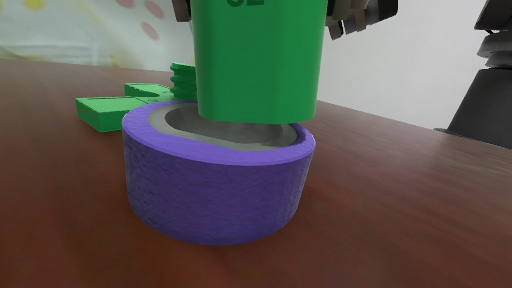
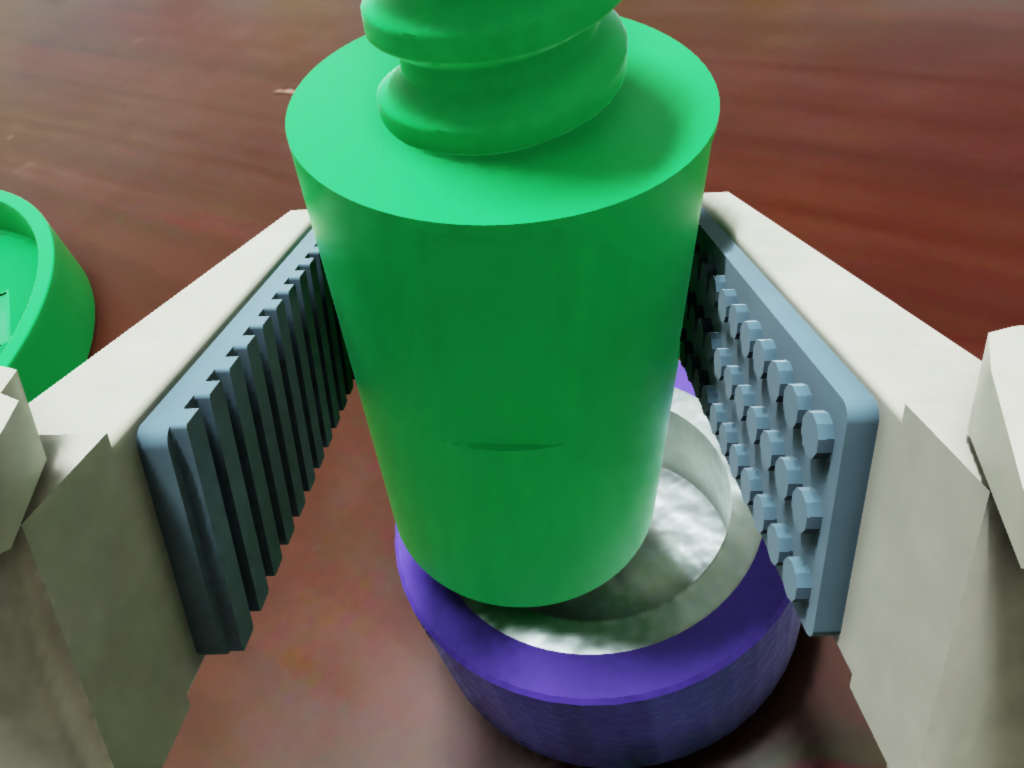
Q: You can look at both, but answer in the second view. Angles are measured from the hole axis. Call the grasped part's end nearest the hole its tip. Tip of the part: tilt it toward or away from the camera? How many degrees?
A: Toward, 3°

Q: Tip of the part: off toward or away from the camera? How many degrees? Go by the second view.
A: Away, 3°

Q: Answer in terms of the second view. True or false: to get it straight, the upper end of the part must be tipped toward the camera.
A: False

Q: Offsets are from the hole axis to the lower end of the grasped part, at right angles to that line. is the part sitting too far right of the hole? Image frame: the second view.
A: no

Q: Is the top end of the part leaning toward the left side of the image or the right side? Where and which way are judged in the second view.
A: Right side
